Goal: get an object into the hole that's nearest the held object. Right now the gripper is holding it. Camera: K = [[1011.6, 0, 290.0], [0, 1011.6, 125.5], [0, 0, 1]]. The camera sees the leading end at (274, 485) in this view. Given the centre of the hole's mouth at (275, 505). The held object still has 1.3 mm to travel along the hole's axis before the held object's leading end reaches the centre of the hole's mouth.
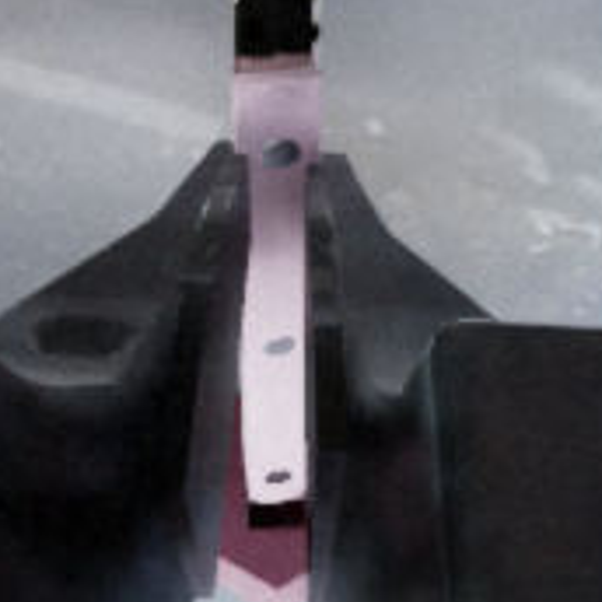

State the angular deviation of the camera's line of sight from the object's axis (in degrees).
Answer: 26°
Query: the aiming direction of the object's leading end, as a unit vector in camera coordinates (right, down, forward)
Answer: [-0.01, 0.71, 0.70]
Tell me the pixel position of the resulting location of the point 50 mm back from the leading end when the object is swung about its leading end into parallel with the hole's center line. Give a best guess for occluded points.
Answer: (272, 407)
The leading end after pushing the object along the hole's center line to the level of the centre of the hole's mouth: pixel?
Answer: (275, 487)
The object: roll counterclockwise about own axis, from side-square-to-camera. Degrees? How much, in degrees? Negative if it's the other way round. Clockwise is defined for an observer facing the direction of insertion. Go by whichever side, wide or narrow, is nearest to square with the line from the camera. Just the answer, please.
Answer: 9
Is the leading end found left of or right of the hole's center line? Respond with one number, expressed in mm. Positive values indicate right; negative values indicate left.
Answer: -0.2
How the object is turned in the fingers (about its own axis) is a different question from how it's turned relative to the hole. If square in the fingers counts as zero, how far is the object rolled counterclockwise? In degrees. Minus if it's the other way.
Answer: 11
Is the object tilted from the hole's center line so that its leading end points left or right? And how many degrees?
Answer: 0°
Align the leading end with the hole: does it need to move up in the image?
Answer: No
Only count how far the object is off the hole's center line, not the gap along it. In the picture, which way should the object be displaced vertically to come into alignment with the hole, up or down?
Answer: Down
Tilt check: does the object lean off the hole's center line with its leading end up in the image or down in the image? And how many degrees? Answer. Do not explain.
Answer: Down, 12°
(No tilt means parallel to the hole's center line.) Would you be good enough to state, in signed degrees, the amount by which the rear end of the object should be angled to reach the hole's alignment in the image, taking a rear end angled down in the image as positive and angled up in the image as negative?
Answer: +12°
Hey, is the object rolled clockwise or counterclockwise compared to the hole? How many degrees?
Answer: Counterclockwise, 7°
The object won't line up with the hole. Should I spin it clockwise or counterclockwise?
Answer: Spin it 7° clockwise.
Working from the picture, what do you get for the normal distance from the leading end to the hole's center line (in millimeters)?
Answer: 3.7 mm
